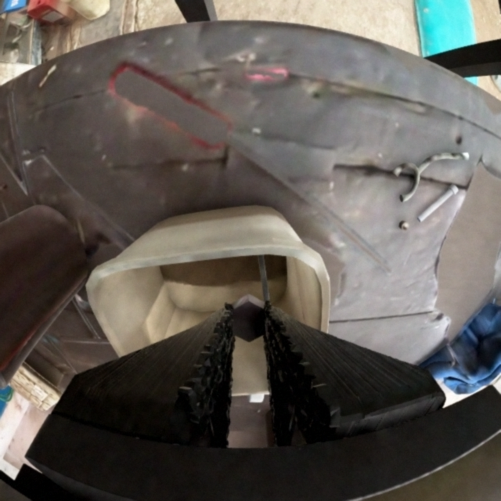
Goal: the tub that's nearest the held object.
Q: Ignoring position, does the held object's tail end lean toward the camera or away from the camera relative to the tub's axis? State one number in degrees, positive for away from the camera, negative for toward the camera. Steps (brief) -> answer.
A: If it were straight, the held object would be seen about 40° from end-on
It's seen about 23° from end-on
Its tail end leans 40 - 23 = 17° toward the camera, so its leading end points away from the camera
Answer: -17

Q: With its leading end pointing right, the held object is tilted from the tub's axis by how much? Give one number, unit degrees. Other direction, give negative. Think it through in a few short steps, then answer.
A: Leading end at [248, 313]
10 mm back along its center line: [249, 323]
If it were straight, that would be at [249, 329]
The difference has a component of 0.8 px left
At about 2.56 px/mm, that's 0.8 / 2.56 = 0.3 mm
Its tail end leans asin(0.3 / 10) = 2° that way, so its leading end points right
Answer: 2

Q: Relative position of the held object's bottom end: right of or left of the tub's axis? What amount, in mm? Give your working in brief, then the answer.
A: Leading end at [248, 313], tub at [209, 344]
Gap along the axis ≈ 4.0 mm
Pushed straight in, it lands at [248, 307]
Its miss has a component of 36.1 px right
Scale that way ≈ 2.14 px/mm
Offset = 36.1 / 2.14 = 16.9 mm
Answer: right, 16.9 mm

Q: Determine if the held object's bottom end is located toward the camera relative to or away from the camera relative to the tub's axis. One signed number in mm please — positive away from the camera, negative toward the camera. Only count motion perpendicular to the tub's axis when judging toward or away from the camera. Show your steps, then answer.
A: Leading end at [248, 313], tub at [209, 344]
Gap along the axis ≈ 4.0 mm
Pushed straight in, it lands at [248, 307]
Its miss has a component of 39.3 px toward the camera
Scale that way ≈ 1.53 px/mm
Offset = 39.3 / 1.53 = 25.7 mm
Answer: -25.7
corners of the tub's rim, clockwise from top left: [80, 273], [323, 246], [314, 383], [147, 391]
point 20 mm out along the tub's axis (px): [205, 376]
